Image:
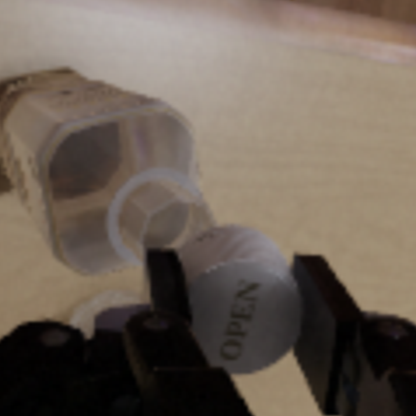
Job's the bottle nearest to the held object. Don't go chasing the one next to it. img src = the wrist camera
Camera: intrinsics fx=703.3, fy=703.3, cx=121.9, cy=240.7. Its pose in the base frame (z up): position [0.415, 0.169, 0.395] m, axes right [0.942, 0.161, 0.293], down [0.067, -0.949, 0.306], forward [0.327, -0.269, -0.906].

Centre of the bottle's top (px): [179, 238]
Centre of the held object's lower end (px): [226, 282]
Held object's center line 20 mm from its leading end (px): [239, 318]
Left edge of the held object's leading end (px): [165, 281]
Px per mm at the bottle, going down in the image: 3.3
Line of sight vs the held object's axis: 25 degrees
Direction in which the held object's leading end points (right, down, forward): [0.00, -0.35, 0.94]
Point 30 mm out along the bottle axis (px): [223, 274]
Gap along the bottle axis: 29.4 mm
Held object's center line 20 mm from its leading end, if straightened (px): [264, 313]
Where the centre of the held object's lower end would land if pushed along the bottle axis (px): [183, 246]

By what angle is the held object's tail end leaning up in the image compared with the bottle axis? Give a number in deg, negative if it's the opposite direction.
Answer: -2

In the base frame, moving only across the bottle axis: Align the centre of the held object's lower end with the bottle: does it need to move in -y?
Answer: No

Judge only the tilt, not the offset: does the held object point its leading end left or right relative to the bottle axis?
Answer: Right

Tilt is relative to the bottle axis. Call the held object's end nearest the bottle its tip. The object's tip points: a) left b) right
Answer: b

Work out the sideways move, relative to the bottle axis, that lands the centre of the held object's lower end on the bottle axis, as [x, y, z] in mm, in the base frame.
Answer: [-1.7, 2.4, 0.0]

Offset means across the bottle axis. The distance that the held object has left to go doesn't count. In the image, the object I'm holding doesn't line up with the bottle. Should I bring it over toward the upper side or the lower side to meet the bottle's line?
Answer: upper

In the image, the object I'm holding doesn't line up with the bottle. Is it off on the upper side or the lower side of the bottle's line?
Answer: lower

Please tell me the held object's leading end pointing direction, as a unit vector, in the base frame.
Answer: [0.28, 0.08, -0.96]

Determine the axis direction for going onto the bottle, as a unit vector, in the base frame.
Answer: [0.00, 0.00, -1.00]
